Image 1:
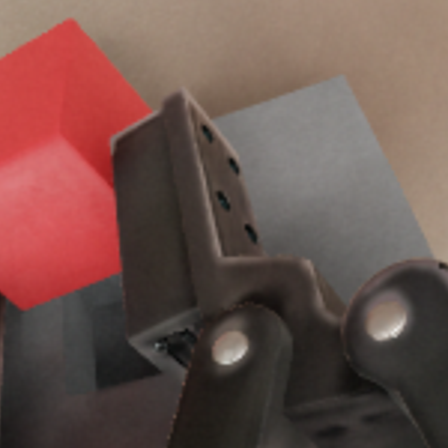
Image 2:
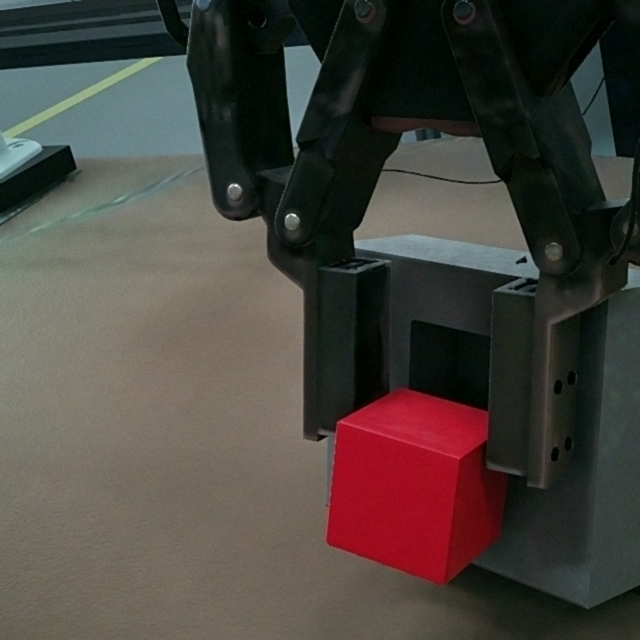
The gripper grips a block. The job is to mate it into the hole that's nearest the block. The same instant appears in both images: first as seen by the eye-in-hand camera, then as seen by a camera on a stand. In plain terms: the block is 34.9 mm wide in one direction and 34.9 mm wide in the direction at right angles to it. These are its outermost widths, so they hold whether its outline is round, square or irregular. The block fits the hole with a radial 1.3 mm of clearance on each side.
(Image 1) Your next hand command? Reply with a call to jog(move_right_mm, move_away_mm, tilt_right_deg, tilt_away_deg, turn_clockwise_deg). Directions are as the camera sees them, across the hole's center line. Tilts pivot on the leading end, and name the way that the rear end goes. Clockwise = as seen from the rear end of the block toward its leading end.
jog(3.0, -16.4, 15, -6, -6)
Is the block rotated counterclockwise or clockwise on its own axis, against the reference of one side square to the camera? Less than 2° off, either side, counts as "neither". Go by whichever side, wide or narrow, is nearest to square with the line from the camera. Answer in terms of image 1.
Clockwise
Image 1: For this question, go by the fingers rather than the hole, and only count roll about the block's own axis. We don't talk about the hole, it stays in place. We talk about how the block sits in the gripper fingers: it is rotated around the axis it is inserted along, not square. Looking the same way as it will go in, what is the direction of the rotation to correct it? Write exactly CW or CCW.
CCW
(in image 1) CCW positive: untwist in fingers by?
+5.6°
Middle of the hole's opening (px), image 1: (152, 296)
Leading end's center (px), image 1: (98, 219)
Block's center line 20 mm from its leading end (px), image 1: (39, 159)
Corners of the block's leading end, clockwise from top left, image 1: (38, 192), (169, 128), (174, 252), (21, 314)
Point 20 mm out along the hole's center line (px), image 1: (122, 232)
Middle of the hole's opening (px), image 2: (457, 395)
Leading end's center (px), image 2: (450, 461)
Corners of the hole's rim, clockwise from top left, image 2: (410, 318), (514, 341), (507, 477), (406, 444)
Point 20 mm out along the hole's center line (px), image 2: (408, 408)
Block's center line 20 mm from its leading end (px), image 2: (416, 484)
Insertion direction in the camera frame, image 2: [0.74, -0.12, 0.67]
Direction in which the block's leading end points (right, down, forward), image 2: [0.52, -0.21, 0.83]
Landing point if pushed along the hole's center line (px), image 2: (474, 454)
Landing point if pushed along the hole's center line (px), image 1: (113, 250)
